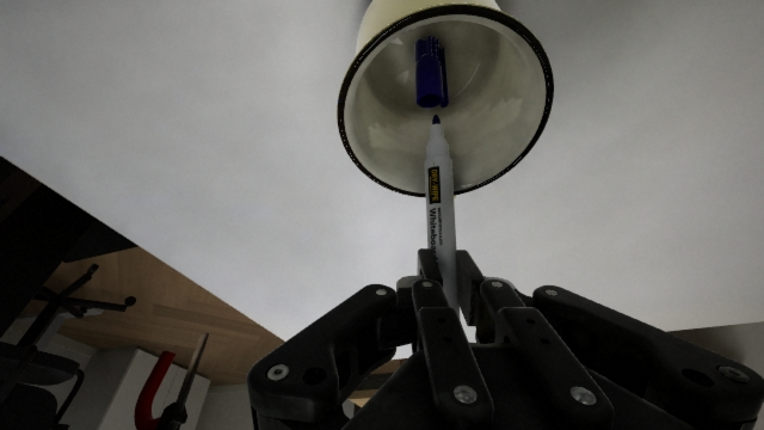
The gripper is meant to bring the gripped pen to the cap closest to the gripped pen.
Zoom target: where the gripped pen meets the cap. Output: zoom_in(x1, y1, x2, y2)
zoom_in(390, 60, 510, 180)
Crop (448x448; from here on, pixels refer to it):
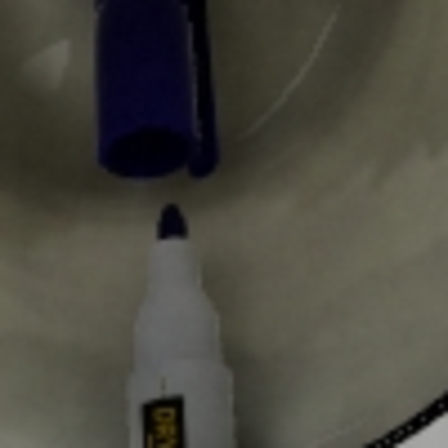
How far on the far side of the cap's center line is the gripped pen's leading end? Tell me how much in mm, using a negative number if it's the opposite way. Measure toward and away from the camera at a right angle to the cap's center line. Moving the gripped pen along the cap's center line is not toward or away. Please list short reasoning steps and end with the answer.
Leading end at (170, 204), cap at (147, 153)
Gap along the axis ≈ 8.0 mm
Pushed straight in, it lands at (168, 157)
Its miss has a component of 6.6 px to the far side
Scale that way ≈ 3.53 px/mm
Offset = 6.6 / 3.53 = 1.9 mm
Final answer: 1.9
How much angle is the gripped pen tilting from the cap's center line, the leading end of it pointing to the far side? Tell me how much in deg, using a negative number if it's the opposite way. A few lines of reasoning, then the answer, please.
If it were straight, the gripped pen would be seen about 61° from end-on
It's seen about 61° from end-on
Its back end leans 61 - 61 = 0°
Final answer: 0
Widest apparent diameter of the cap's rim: 87 px
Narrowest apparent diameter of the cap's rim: 47 px
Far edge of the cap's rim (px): (149, 176)
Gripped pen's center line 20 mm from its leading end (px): (176, 324)
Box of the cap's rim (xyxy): [104, 128, 191, 176]
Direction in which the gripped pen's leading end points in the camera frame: [-0.01, -0.98, 0.21]
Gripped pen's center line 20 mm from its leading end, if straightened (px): (177, 324)
